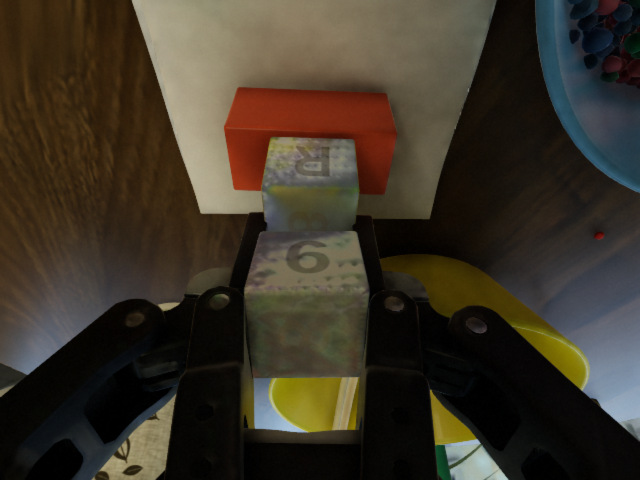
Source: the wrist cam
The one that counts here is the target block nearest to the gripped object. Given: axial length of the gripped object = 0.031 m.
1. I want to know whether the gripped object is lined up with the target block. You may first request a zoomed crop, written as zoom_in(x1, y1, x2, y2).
zoom_in(200, 120, 500, 420)
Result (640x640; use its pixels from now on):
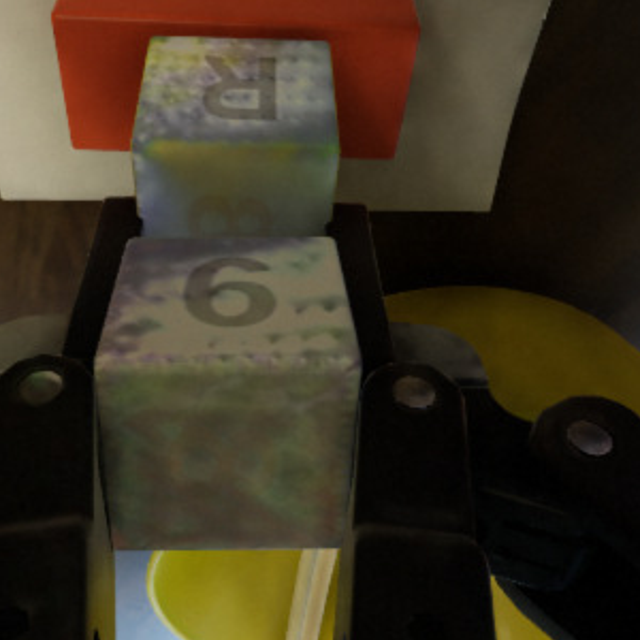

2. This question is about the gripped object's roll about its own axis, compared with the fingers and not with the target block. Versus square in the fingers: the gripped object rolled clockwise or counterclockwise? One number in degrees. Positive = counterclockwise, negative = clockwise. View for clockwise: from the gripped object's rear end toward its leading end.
1

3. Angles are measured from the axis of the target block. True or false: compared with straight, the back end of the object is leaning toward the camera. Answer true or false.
true

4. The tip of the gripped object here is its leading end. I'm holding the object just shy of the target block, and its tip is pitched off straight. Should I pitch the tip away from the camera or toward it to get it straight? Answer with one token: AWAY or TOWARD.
TOWARD

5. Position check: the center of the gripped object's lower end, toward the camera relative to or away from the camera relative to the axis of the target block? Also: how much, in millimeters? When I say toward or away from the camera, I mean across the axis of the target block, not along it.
Away, 9.4 mm

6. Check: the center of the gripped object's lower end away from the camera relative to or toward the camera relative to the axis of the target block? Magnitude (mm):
Away, 9.4 mm

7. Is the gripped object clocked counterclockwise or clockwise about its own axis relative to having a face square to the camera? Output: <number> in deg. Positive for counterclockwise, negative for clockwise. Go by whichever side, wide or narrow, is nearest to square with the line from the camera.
1
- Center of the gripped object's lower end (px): x=231, y=322
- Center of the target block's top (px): x=234, y=223
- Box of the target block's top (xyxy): [128, 144, 342, 290]
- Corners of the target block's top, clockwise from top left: x=128, y=144, x=342, y=149, x=323, y=290, x=143, y=286
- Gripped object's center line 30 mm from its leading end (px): x=228, y=463
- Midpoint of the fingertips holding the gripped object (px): x=233, y=246
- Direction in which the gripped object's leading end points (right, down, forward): [-0.01, -0.48, 0.88]
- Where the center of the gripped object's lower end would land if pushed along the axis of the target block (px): x=233, y=266
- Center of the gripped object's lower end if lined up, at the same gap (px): x=232, y=279
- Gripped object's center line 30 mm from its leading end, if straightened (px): x=225, y=509
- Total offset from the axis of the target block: 9.4 mm
